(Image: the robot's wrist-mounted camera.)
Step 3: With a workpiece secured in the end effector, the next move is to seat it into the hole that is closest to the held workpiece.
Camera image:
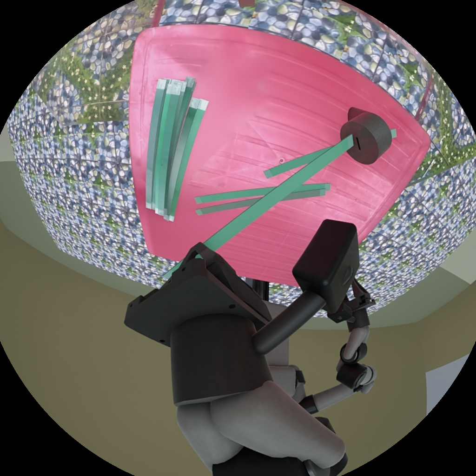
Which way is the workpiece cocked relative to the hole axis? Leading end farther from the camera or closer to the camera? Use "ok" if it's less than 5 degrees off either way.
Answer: ok
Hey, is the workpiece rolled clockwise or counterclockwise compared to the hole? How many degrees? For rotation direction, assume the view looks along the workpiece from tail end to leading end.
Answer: Can't tell exactly from this view: somewhere between 26 degrees clockwise and 2 degrees counterclockwise. A closer look or another angle would help.
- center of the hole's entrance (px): (358, 143)
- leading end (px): (352, 139)
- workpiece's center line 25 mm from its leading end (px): (342, 146)
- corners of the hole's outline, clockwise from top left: (355, 137), (357, 137), (360, 150), (359, 149)
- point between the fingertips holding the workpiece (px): (201, 251)
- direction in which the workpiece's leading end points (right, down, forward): [0.79, -0.61, -0.01]
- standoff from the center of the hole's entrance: 8.4 mm
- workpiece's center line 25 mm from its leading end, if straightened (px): (342, 146)
